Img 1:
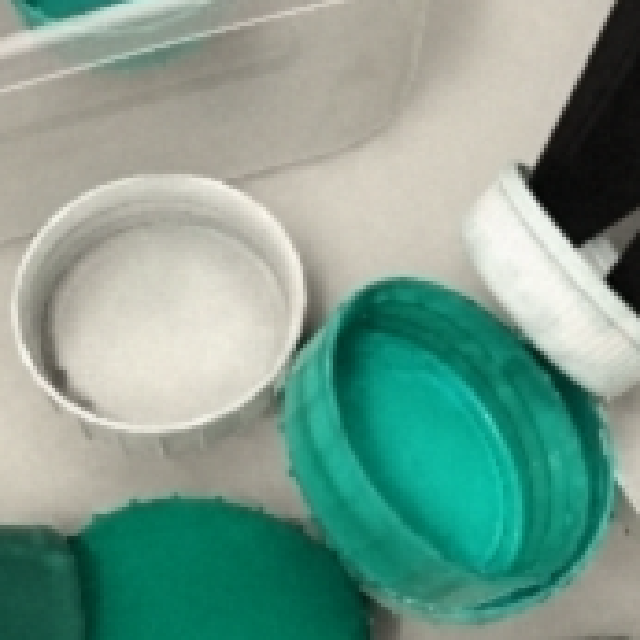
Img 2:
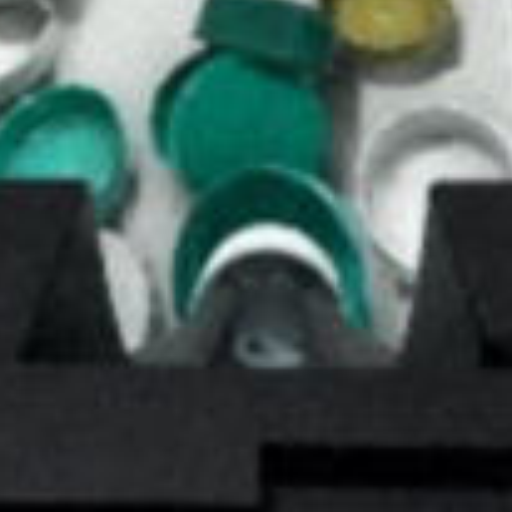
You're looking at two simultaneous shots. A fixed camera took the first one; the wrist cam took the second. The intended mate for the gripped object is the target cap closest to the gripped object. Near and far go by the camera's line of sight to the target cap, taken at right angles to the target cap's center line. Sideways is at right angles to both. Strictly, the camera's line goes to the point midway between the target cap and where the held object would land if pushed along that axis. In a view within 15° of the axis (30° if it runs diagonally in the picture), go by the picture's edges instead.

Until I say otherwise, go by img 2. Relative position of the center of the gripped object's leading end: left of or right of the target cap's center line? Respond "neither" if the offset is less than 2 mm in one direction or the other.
Right
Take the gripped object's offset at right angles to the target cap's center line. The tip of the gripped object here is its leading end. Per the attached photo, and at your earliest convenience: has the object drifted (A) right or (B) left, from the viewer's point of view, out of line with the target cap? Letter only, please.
A
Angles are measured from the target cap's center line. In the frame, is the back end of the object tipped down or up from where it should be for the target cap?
down
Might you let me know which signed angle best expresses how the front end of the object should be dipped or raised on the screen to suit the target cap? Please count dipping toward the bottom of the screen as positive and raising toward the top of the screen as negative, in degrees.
+17°
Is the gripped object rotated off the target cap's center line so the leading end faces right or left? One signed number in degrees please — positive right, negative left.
-13
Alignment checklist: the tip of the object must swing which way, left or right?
right
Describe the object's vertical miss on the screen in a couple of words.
Too far up
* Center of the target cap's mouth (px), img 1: x=469, y=423
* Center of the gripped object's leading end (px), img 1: x=533, y=312
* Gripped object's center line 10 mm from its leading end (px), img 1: x=599, y=253
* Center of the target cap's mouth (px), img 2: x=263, y=282
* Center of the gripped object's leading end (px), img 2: x=270, y=296
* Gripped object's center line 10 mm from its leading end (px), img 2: x=268, y=334
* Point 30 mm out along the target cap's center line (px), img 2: x=215, y=332
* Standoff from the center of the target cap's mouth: 16 mm
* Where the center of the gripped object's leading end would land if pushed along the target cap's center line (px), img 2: x=291, y=273
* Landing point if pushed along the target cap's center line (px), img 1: x=440, y=379
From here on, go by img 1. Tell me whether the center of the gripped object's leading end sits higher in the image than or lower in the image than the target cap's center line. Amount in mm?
6 mm higher
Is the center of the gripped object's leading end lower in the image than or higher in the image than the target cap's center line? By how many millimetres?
6 mm higher
